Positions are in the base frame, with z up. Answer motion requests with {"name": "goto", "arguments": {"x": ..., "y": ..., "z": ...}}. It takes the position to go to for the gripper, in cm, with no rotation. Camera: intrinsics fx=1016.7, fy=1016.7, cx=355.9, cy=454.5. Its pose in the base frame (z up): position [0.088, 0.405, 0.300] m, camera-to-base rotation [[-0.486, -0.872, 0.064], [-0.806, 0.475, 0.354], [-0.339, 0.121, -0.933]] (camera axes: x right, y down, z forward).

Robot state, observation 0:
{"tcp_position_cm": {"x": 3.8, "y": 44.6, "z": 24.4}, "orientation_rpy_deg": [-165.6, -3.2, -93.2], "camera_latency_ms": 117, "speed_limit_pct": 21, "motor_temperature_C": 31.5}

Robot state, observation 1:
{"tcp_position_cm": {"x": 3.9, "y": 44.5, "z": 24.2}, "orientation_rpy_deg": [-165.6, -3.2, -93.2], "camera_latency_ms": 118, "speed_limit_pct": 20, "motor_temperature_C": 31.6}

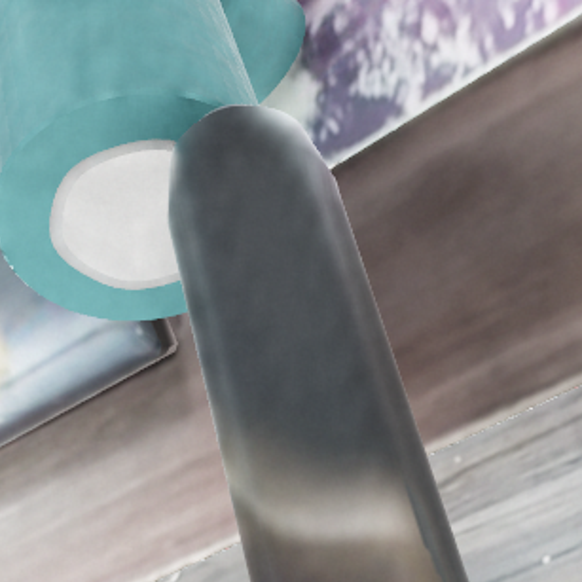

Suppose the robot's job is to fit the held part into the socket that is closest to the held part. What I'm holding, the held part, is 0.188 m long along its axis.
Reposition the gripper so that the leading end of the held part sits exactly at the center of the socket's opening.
{"name": "goto", "arguments": {"x": 3.8, "y": 46.2, "z": 23.8}}
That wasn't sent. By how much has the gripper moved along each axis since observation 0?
{"x": 0.1, "y": -0.1, "z": -0.2}
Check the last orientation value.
[-165.6, -3.2, -93.2]
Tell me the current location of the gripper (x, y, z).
{"x": 3.9, "y": 44.5, "z": 24.2}
